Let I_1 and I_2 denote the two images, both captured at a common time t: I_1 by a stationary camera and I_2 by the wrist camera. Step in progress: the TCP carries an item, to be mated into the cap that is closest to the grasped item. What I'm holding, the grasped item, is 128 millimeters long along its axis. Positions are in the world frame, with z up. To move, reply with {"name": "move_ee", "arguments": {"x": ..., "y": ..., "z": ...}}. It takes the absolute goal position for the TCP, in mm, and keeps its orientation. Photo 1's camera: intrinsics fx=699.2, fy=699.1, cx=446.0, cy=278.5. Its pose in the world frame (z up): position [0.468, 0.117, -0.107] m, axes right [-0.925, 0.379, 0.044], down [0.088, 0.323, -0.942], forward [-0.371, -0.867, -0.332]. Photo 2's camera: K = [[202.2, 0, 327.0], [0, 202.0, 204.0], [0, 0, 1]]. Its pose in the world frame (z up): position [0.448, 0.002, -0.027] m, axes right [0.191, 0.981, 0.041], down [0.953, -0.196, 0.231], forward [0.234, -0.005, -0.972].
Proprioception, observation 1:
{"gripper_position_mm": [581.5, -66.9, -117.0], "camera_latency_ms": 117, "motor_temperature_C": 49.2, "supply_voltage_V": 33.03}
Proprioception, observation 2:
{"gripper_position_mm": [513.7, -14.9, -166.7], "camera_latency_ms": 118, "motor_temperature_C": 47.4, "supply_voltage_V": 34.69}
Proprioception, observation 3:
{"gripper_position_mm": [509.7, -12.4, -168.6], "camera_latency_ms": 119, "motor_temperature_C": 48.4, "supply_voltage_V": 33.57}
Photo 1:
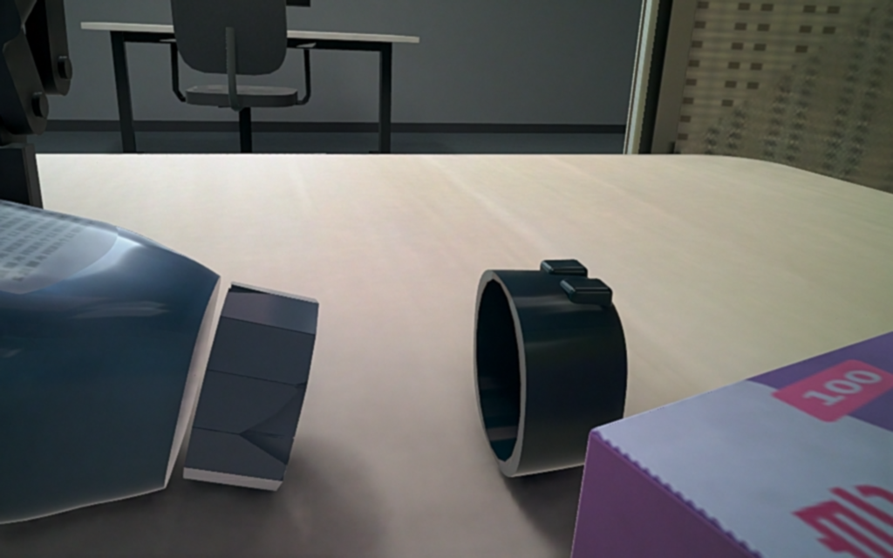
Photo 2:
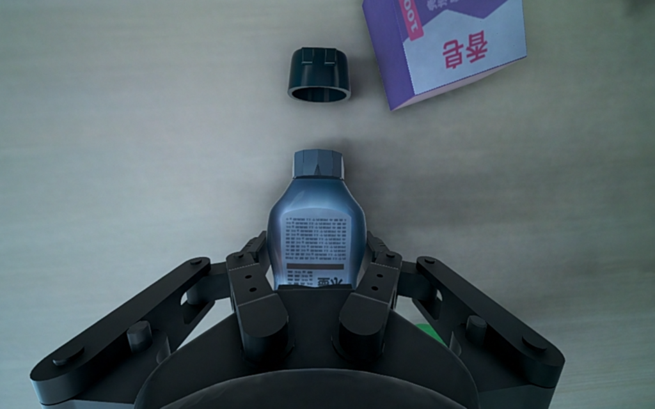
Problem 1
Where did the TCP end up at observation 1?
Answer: [581.5, -66.9, -117.0]
